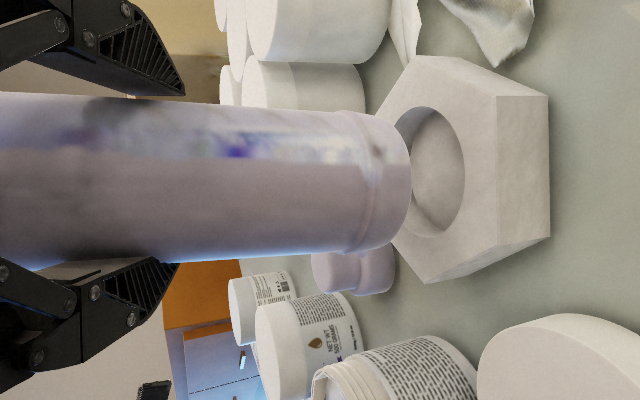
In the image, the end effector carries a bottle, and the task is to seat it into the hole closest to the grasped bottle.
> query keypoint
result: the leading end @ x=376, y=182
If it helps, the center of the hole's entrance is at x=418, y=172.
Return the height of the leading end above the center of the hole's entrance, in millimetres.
28.8
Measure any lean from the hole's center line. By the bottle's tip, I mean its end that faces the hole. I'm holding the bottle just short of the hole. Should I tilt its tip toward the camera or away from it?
Toward the camera.
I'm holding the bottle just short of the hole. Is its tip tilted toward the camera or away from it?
Away from the camera.
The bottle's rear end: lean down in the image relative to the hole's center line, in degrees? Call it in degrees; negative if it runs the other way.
-4.6
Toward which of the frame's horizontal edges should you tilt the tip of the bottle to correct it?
Toward the top edge
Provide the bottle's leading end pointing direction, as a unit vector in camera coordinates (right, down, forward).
[0.91, -0.02, 0.41]
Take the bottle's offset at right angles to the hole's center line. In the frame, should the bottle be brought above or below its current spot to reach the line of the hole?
Above
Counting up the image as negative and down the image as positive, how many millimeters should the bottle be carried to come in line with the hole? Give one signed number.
-3.5 mm
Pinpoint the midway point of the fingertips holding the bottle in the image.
x=169, y=181
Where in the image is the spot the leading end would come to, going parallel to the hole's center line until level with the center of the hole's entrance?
x=419, y=178
